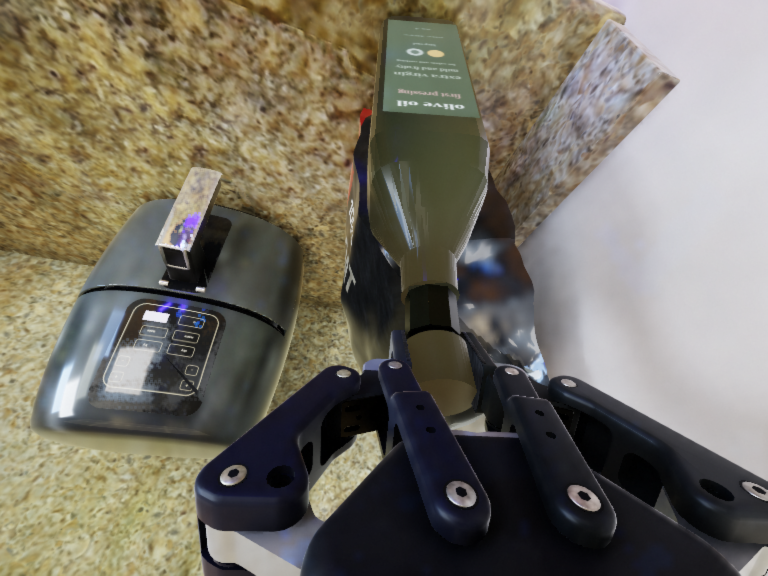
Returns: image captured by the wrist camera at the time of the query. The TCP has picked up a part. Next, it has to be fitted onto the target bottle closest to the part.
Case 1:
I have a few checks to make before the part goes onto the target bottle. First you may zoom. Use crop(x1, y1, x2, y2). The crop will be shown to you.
crop(360, 310, 500, 450)
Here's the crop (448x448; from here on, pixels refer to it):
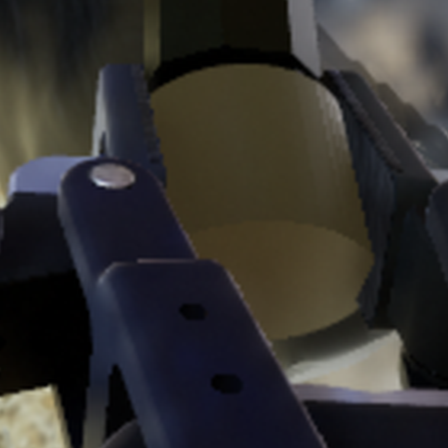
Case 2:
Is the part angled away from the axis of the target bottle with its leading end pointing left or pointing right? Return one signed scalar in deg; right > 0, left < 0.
-3
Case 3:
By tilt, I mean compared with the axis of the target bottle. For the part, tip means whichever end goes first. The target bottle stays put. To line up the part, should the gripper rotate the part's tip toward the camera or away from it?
Rotate the tip 13° toward the camera.
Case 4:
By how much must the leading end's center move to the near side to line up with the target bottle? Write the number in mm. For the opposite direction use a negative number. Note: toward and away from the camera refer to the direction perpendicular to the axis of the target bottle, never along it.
4.0
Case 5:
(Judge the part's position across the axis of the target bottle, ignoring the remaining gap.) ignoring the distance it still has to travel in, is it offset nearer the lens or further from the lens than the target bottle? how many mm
further from the lens, 4.0 mm
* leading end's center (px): (234, 129)
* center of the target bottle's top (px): (231, 86)
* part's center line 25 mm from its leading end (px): (254, 282)
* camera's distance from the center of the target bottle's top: 16.1 cm
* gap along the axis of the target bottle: 5.2 mm
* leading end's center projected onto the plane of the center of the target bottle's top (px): (232, 98)
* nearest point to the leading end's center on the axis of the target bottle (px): (233, 118)
